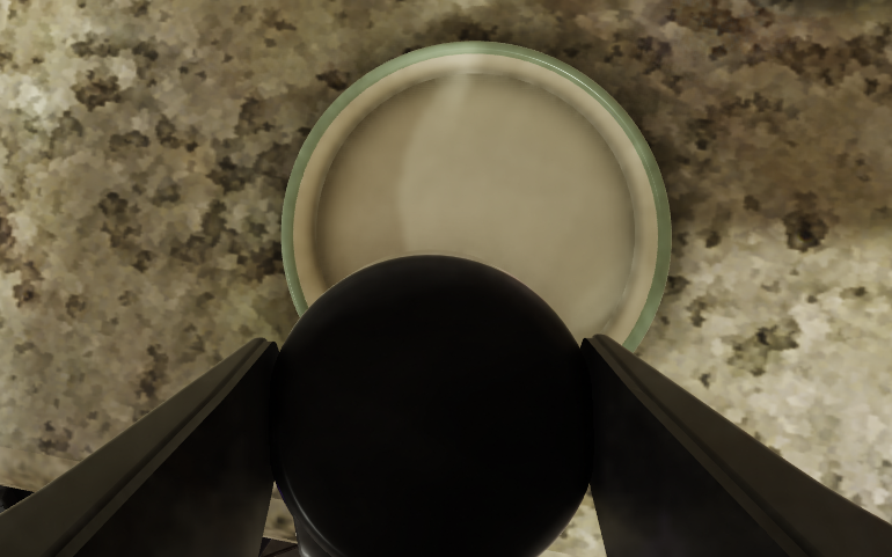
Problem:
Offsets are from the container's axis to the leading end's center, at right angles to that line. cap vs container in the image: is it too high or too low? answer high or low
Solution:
low

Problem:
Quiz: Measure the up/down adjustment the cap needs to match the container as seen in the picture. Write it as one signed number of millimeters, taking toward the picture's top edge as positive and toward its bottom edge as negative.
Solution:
+20.9 mm

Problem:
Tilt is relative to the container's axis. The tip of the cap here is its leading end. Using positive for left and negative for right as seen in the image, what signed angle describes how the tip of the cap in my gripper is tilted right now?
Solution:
4°

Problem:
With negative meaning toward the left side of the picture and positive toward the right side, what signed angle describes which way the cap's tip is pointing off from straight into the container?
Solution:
-4°

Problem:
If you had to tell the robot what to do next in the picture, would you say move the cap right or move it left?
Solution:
I'd say move it right.

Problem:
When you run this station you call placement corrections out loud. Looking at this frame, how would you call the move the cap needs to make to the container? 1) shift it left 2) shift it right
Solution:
2
